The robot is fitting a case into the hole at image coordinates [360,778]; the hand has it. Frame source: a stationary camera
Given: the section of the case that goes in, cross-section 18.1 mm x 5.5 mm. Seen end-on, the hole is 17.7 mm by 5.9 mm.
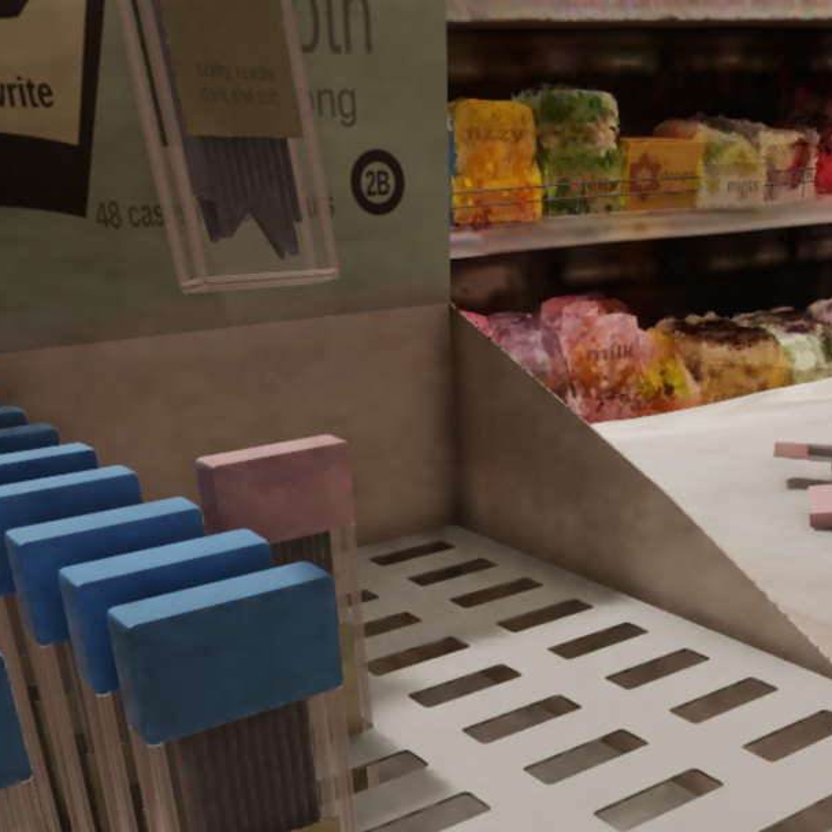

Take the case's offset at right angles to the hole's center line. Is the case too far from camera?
Yes
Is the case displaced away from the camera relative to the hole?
Yes
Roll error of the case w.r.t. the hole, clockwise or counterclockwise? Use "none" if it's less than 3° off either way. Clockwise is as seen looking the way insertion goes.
counterclockwise
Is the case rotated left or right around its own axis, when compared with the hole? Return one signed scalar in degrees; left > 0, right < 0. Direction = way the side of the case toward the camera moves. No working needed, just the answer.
-9
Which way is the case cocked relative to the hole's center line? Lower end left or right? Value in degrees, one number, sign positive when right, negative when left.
+5
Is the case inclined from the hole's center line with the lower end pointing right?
yes
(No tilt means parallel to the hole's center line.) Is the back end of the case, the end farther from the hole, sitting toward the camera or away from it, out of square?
Away from it
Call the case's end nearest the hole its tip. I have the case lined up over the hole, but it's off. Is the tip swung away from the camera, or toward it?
Toward the camera.
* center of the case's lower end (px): x=263, y=286
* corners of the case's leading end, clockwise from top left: x=176, y=295, x=203, y=288, x=344, y=277, x=316, y=284
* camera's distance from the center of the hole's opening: 14.9 cm
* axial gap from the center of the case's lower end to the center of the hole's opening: 59.4 mm
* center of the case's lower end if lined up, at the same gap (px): x=312, y=290
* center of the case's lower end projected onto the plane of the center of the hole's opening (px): x=318, y=760
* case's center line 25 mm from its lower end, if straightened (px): x=232, y=19
